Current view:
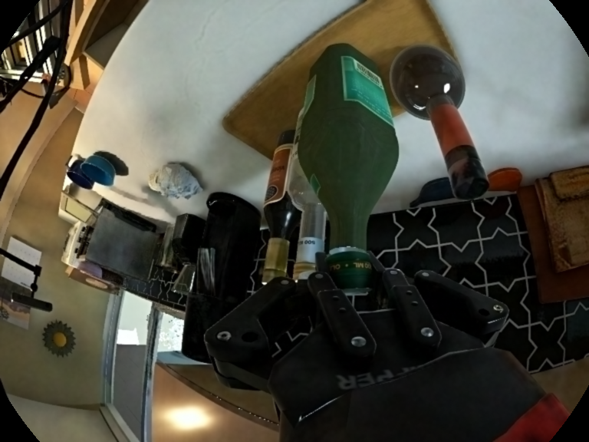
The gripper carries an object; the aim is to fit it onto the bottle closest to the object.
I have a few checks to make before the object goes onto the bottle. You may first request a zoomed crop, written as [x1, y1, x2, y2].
[300, 220, 400, 320]
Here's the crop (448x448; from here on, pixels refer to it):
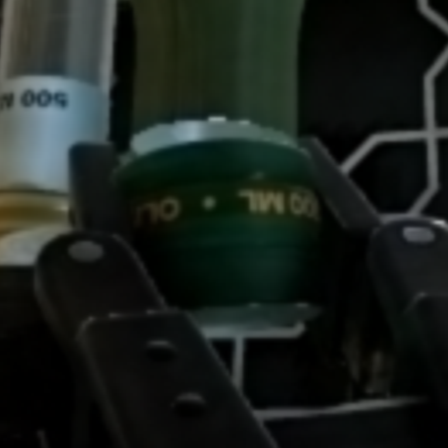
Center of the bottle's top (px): (213, 147)
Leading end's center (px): (211, 168)
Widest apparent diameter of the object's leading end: 206 px
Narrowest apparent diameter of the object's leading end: 59 px
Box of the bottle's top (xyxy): [130, 119, 297, 171]
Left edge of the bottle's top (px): (130, 145)
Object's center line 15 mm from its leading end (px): (218, 267)
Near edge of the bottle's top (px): (214, 119)
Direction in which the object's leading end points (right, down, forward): [0.00, -0.90, 0.44]
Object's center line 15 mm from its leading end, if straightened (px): (206, 267)
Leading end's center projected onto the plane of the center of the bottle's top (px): (212, 147)

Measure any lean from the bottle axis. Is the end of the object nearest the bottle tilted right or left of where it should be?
left

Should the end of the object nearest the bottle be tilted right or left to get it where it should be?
right
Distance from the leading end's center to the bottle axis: 0 mm
